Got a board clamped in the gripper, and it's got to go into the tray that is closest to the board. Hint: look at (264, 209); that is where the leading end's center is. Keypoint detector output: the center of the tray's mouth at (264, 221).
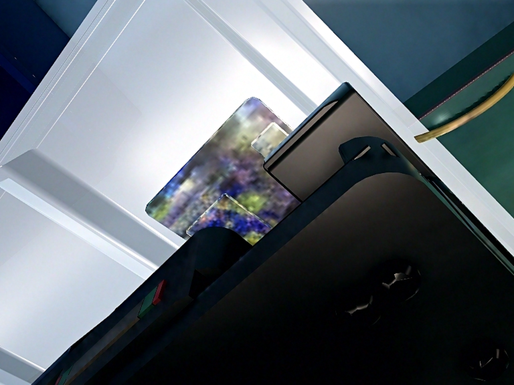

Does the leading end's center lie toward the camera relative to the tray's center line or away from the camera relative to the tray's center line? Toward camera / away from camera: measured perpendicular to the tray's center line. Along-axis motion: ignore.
toward
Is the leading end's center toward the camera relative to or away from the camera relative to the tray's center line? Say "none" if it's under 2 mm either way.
toward
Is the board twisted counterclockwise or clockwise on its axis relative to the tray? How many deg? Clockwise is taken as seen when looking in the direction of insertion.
clockwise, 1°
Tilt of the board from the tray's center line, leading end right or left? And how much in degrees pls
left, 1°
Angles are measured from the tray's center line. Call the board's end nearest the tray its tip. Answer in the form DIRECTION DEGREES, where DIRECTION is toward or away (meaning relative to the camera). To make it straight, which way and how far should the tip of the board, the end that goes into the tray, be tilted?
away 5
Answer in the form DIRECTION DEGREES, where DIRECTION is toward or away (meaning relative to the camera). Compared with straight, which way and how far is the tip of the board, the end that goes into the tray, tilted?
toward 5
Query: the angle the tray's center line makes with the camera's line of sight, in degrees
30°
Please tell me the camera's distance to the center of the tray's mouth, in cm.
16.7 cm
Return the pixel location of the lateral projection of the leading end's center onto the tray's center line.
(265, 227)
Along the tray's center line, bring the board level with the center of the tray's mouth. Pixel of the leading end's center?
(263, 203)
